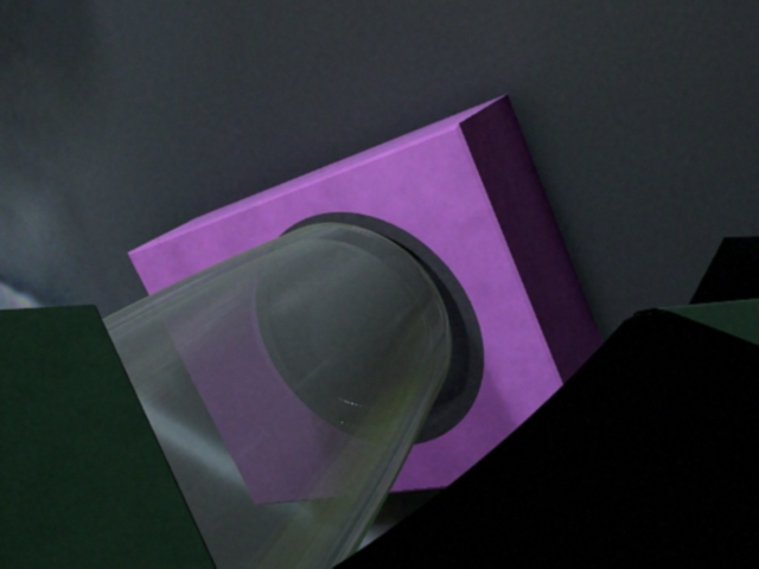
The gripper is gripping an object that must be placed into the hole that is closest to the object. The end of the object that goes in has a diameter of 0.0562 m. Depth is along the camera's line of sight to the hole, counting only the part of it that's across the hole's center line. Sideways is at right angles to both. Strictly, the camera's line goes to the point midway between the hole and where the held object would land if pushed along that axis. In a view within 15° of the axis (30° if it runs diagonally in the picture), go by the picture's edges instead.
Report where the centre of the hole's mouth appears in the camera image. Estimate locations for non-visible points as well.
(362, 334)
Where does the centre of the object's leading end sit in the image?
(355, 320)
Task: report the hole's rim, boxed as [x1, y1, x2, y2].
[267, 226, 469, 433]
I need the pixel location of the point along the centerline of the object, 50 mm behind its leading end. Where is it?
(242, 427)
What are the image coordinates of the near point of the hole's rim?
(434, 271)
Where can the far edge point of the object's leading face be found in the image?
(298, 372)
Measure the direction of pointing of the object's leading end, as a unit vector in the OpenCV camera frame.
[0.43, -0.39, 0.81]
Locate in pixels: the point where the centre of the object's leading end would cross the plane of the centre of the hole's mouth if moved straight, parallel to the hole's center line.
(361, 315)
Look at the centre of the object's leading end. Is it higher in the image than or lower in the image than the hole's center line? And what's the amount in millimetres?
Higher, 3.9 mm
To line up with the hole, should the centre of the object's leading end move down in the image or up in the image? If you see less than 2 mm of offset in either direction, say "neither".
Down
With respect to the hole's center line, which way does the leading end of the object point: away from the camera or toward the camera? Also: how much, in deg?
Away, 1.4 deg
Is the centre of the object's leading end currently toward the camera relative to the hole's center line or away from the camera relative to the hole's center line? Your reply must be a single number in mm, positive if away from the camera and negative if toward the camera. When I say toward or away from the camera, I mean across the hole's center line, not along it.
-4.2
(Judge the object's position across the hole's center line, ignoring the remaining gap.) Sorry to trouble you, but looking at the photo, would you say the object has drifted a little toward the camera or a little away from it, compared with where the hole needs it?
toward
